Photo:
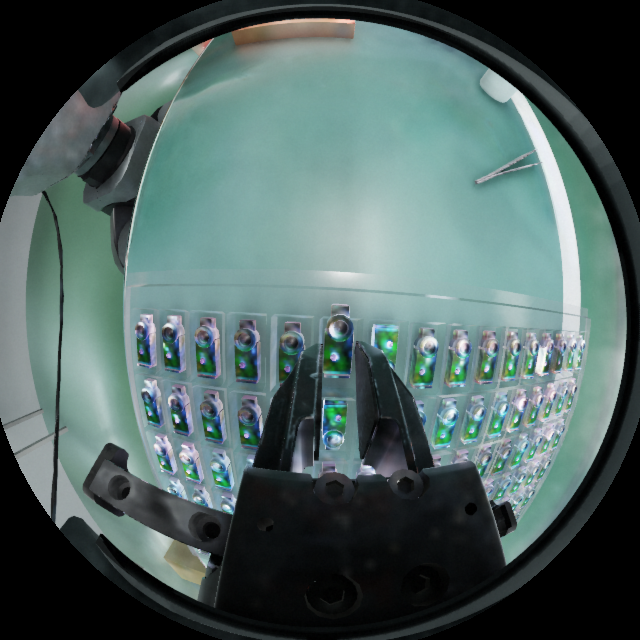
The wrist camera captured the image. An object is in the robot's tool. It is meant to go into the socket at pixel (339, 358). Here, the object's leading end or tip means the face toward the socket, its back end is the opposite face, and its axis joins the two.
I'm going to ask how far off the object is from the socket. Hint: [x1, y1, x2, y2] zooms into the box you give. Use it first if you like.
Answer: [190, 210, 430, 450]
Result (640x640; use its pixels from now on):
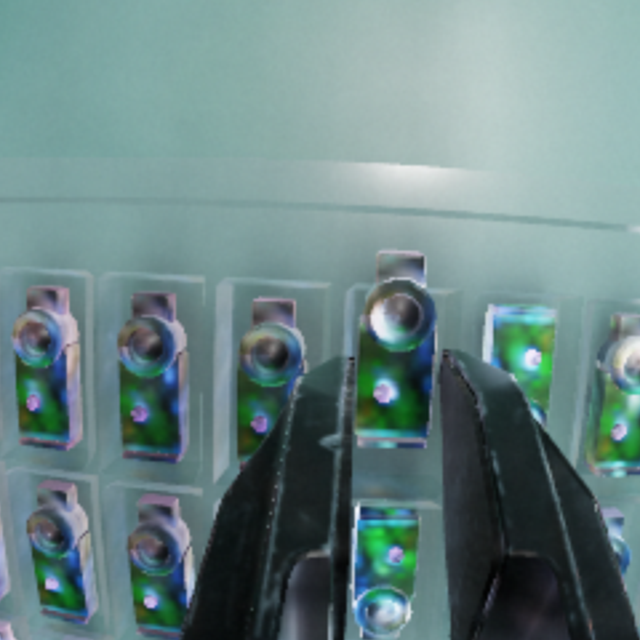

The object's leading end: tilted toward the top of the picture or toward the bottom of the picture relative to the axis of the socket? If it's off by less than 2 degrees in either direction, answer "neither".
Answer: Up

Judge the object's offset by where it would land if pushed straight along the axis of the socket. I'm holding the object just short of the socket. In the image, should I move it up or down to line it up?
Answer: down

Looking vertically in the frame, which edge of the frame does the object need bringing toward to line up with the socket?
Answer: The bottom edge

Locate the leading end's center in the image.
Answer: [395, 343]

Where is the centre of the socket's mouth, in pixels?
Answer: [398, 395]

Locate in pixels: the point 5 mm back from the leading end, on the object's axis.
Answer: [396, 350]

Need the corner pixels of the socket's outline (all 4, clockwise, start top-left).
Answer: [346, 282], [463, 288], [445, 497], [335, 494]

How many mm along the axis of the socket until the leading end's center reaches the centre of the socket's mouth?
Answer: Can't tell exactly when looking along the axis: roughly 0 to 11 mm. A look from the side would help.

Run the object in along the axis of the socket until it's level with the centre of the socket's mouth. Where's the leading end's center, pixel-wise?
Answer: [393, 340]
